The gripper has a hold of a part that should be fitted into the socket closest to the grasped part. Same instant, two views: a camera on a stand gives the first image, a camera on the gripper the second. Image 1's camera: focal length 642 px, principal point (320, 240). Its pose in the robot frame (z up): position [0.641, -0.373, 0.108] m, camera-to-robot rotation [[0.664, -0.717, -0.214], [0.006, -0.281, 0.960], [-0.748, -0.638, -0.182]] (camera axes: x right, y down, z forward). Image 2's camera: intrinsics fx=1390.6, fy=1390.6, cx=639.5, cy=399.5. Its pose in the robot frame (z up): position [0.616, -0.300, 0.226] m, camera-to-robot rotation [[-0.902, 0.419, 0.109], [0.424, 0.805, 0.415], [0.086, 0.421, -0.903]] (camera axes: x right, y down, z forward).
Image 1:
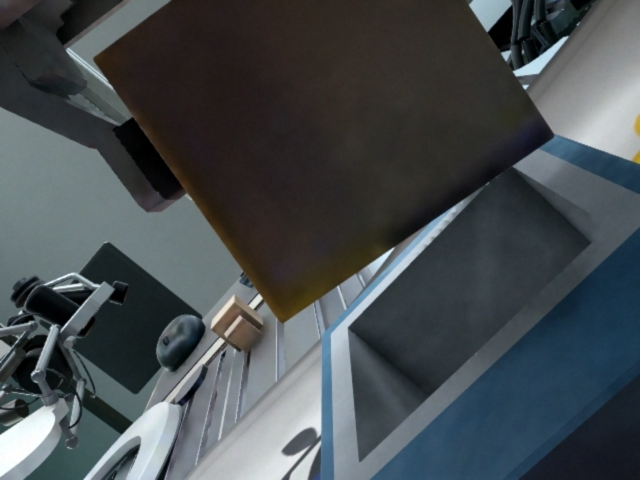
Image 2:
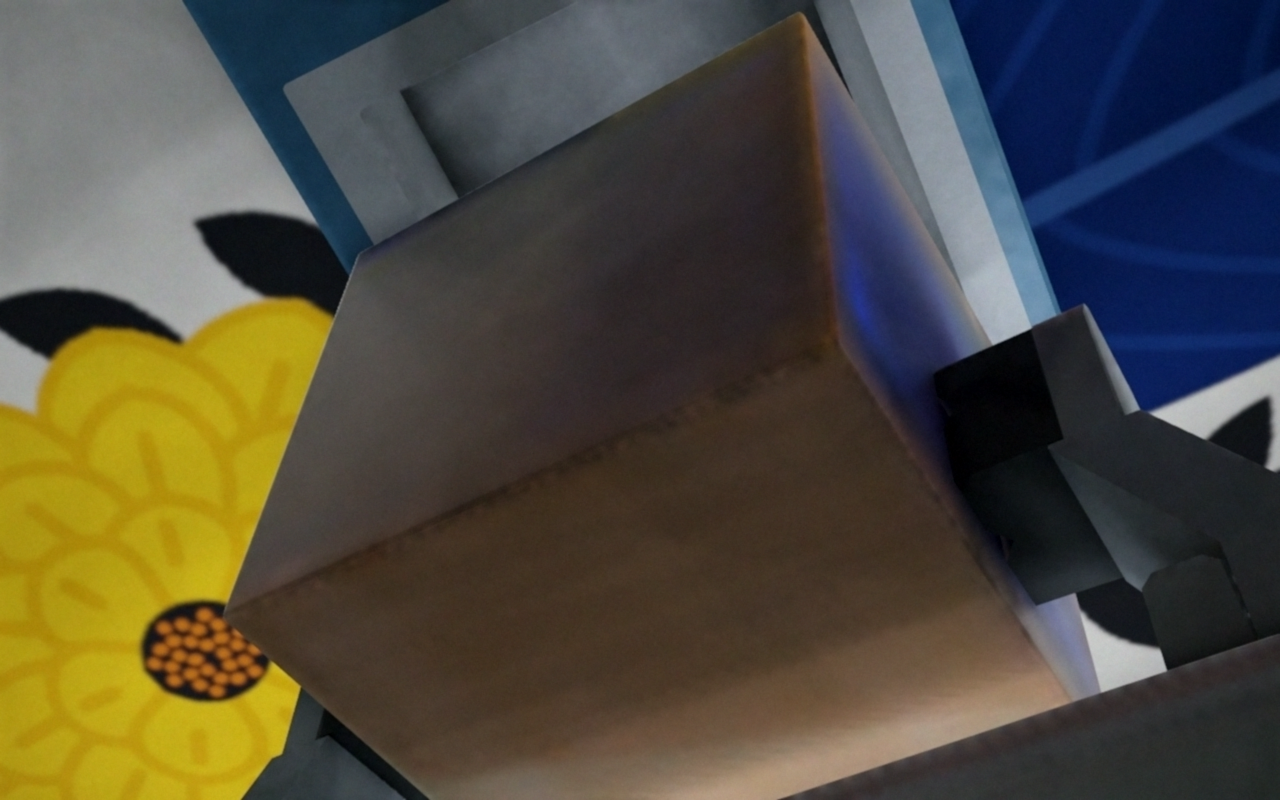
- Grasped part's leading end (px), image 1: (398, 221)
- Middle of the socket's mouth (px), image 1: (445, 289)
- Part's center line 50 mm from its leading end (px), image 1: (268, 33)
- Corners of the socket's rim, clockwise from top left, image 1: (507, 163), (609, 225), (359, 463), (347, 327)
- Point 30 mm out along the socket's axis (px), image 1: (342, 198)
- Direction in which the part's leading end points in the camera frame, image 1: [0.57, 0.82, 0.07]
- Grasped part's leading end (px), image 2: (699, 327)
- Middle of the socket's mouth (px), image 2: (680, 216)
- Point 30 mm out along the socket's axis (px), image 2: (711, 300)
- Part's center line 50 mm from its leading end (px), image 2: (691, 643)
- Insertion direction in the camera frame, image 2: [-0.09, -0.42, 0.90]
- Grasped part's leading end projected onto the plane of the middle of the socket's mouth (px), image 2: (684, 282)
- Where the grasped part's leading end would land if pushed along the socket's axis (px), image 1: (448, 266)

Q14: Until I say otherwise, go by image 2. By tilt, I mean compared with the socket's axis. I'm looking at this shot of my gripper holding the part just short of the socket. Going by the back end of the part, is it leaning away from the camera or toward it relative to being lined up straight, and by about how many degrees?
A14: Away from the camera, 11°

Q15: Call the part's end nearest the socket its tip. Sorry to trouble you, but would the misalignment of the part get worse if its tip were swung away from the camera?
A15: No

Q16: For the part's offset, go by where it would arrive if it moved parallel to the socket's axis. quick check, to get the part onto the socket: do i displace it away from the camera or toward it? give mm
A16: toward the camera, 8.7 mm

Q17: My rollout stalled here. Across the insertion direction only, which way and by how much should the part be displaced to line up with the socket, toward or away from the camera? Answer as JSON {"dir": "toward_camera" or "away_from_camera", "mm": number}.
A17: {"dir": "toward_camera", "mm": 8.7}

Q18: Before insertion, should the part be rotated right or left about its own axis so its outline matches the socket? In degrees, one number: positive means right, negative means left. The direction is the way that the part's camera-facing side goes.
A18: 7

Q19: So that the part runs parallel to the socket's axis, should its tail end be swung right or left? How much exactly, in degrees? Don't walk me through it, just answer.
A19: Right, 12°

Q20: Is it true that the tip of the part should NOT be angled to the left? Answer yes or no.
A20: no

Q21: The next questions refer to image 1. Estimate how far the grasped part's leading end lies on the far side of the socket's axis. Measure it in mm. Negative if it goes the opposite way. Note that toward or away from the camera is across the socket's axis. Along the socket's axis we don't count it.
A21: 7.9

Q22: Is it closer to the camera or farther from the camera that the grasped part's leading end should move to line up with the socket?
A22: Closer
